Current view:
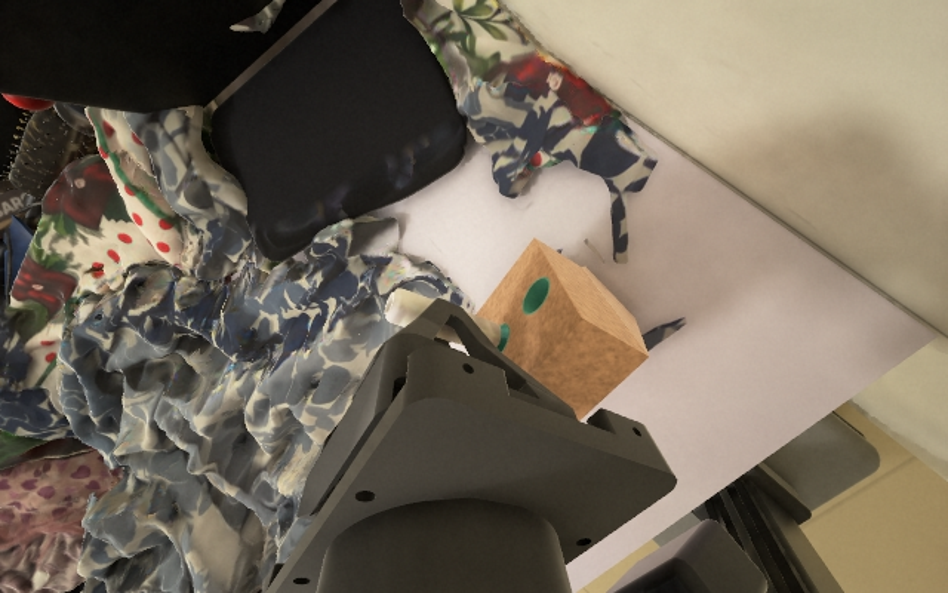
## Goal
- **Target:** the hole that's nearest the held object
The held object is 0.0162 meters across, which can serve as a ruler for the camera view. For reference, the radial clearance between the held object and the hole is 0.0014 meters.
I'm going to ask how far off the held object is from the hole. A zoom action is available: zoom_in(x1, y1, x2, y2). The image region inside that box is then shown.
zoom_in(380, 220, 570, 410)
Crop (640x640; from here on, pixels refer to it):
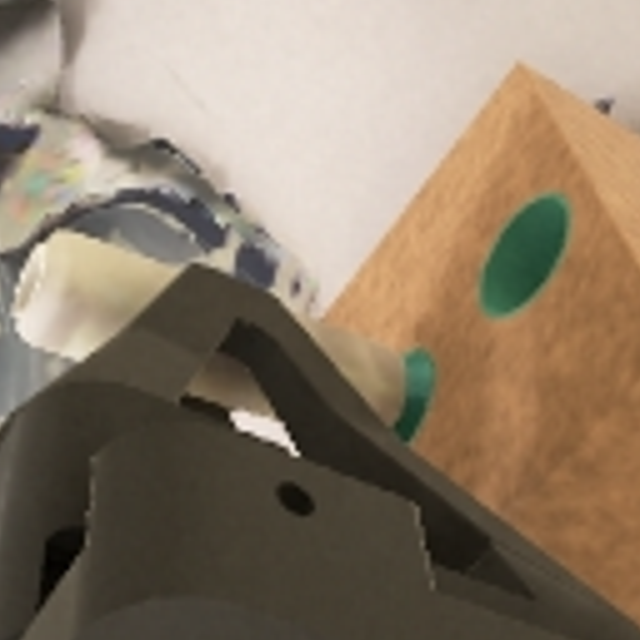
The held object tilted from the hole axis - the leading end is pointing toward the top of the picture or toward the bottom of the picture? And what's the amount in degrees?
6° up
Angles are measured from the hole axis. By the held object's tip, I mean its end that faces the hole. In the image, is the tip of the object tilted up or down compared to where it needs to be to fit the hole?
up
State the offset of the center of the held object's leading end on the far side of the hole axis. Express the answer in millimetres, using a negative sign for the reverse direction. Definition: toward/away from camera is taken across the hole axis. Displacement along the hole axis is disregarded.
-2.1
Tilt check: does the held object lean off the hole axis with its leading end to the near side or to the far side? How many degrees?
6° to the far side
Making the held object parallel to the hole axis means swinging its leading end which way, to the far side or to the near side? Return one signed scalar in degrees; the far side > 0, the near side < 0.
-6
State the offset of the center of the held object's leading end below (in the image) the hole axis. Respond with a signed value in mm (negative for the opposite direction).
-0.5
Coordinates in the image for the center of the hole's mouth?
[395, 408]
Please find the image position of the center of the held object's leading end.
[385, 400]
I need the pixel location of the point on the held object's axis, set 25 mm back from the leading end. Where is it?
[245, 353]
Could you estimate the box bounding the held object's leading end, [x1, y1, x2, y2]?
[358, 355, 414, 446]
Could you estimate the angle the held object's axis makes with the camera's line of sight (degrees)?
59
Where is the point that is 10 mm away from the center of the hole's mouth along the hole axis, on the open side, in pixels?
[342, 382]
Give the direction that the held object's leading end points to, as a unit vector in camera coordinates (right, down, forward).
[0.84, 0.33, 0.44]
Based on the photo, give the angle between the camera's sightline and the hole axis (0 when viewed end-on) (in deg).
64
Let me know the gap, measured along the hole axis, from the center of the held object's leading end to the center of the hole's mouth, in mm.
3.2
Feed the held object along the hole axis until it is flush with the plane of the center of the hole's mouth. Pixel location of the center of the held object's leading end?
[402, 408]
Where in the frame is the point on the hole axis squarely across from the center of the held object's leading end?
[378, 400]
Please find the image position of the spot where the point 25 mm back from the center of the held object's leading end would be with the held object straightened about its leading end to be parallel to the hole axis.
[246, 332]
